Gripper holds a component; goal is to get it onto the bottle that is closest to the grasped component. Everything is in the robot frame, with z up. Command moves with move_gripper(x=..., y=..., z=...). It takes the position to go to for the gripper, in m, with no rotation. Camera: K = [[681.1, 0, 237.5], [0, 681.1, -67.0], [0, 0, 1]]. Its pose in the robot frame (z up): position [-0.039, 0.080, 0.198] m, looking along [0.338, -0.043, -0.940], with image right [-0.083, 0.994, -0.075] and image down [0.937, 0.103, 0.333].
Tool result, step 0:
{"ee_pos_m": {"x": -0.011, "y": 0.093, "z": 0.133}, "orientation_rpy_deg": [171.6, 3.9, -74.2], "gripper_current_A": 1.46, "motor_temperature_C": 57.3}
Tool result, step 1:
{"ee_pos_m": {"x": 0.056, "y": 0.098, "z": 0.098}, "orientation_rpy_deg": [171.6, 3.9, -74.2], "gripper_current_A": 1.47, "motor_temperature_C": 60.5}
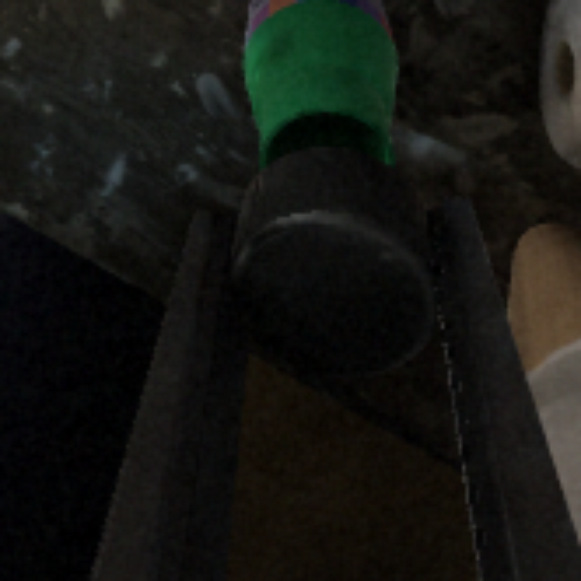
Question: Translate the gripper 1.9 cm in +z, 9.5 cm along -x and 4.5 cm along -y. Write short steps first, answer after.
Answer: Now at {"x": 0.056, "y": 0.098, "z": 0.098}
Move by {"x": -0.095, "y": -0.045, "z": 0.019}
x: 0.056 - 0.095 = -0.039
y: 0.098 - 0.045 = 0.053
z: 0.098 + 0.019 = 0.117
Answer: move_gripper(x=-0.039, y=0.053, z=0.117)
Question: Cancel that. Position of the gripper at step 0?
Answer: {"x": -0.011, "y": 0.093, "z": 0.133}
